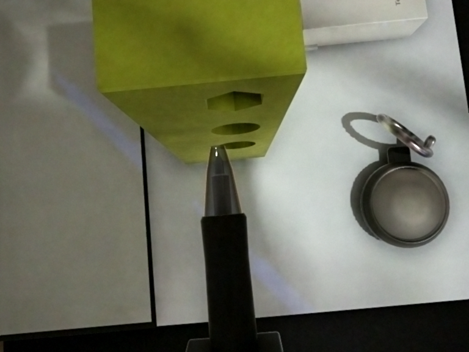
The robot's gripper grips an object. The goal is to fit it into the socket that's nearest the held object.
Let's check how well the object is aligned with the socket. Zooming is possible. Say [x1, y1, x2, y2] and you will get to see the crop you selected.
[130, 110, 350, 330]
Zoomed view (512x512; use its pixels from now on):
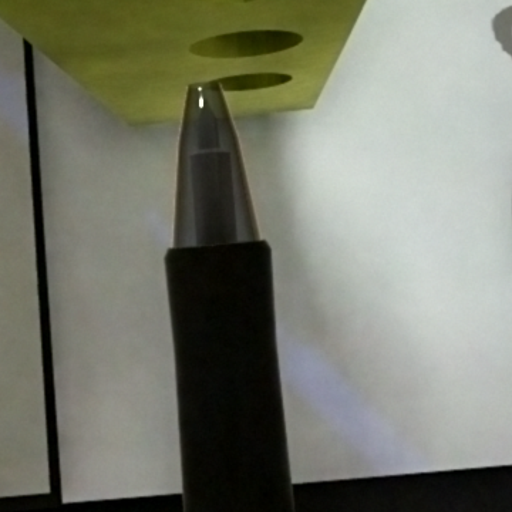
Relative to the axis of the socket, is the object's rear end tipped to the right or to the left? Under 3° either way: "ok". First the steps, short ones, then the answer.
Leading end at (203, 84)
30 mm back along its center line: (227, 370)
If it were straight, that would be at (229, 370)
The difference has a component of 2.0 px to the left
At about 9.68 px/mm, that's 2.0 / 9.68 = 0.2 mm
Its rear end leans asin(0.2 / 30) = 0° that way
Answer: ok
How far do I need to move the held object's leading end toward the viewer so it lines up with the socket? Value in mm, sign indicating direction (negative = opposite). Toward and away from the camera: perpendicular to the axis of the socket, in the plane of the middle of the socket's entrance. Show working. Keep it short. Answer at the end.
Leading end at (203, 84), socket at (246, 44)
Gap along the axis ≈ 4.8 mm
Pushed straight in, it lands at (200, 41)
Its miss has a component of 8.0 px toward the viewer
Scale that way ≈ 2.1 px/mm
Offset = 8.0 / 2.1 = 3.8 mm
Answer: -3.8
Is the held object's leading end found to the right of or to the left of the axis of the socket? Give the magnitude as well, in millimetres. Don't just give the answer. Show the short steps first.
Leading end at (203, 84), socket at (246, 44)
Gap along the axis ≈ 4.8 mm
Pushed straight in, it lands at (200, 41)
Its miss has a component of 45.4 px to the left
Scale that way ≈ 9.12 px/mm
Offset = 45.4 / 9.12 = 5.0 mm
Answer: Left, 5.0 mm
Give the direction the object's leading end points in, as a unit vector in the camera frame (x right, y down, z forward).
[-0.09, -0.99, 0.09]
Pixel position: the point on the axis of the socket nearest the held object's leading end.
(250, 86)
